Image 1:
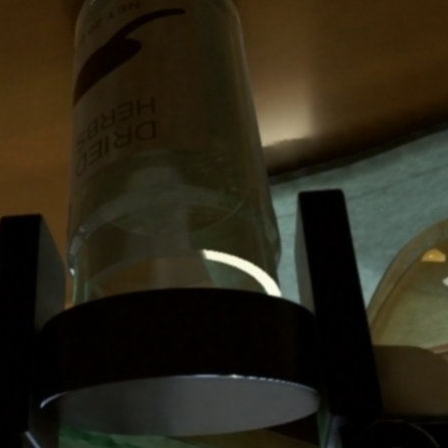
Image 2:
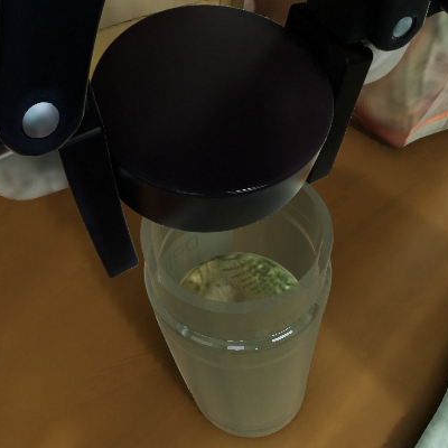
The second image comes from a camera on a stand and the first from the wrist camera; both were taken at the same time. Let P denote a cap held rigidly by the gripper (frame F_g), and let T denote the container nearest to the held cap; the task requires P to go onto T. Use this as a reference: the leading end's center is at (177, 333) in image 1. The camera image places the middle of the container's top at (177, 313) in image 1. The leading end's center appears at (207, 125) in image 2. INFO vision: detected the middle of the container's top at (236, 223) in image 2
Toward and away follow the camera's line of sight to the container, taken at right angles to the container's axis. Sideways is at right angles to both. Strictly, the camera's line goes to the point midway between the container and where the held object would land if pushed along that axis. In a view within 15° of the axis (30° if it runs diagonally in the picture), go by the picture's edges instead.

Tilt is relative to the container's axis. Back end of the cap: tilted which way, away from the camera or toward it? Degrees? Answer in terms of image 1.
Away from the camera, 16°
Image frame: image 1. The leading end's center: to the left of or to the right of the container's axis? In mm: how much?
left, 0.1 mm
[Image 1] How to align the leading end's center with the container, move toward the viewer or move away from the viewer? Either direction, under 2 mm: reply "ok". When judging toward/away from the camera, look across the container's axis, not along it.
away
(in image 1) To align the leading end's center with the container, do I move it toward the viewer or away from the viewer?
away
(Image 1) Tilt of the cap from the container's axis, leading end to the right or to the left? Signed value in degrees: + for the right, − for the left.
1
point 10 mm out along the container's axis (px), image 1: (180, 362)
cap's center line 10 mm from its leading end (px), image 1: (181, 396)
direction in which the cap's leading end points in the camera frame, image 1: [-0.02, -0.88, 0.48]
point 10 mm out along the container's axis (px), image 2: (237, 185)
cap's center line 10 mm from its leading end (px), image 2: (213, 88)
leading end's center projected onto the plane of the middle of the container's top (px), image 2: (207, 177)
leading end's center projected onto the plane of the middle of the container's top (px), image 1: (173, 267)
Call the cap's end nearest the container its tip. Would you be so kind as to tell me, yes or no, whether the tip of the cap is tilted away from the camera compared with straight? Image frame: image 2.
Yes
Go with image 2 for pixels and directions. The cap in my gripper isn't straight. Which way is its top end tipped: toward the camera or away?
Toward the camera.
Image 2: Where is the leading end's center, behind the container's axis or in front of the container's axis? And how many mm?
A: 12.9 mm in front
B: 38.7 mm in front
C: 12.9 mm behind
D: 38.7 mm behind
C
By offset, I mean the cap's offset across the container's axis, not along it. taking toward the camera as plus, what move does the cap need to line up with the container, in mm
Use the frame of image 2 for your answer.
+12.9 mm
